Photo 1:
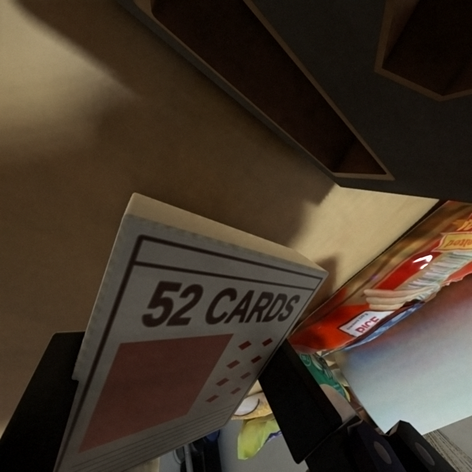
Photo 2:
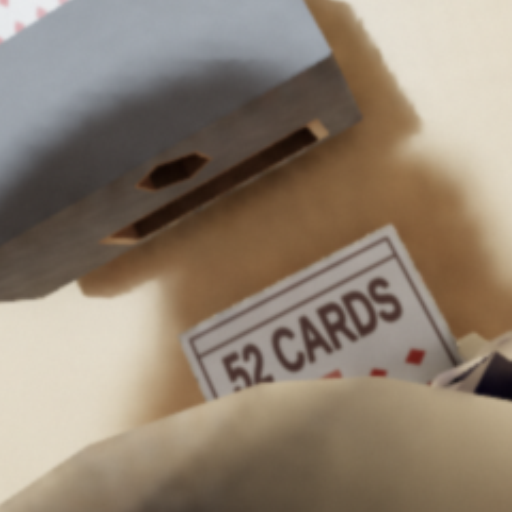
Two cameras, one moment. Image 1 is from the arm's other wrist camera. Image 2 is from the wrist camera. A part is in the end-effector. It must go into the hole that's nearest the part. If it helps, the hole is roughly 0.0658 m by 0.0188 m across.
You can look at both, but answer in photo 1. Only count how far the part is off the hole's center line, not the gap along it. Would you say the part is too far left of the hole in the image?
No

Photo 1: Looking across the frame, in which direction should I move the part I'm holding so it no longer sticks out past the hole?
To the left.

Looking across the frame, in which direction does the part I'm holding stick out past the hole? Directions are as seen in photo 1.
To the right.

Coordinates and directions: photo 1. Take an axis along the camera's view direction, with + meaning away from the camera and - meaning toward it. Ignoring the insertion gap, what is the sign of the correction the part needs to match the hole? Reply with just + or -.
-

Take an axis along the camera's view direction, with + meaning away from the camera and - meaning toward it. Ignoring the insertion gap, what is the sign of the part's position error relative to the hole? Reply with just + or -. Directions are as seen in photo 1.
+

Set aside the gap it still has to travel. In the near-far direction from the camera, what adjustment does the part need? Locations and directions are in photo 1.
Move it nearer the camera.
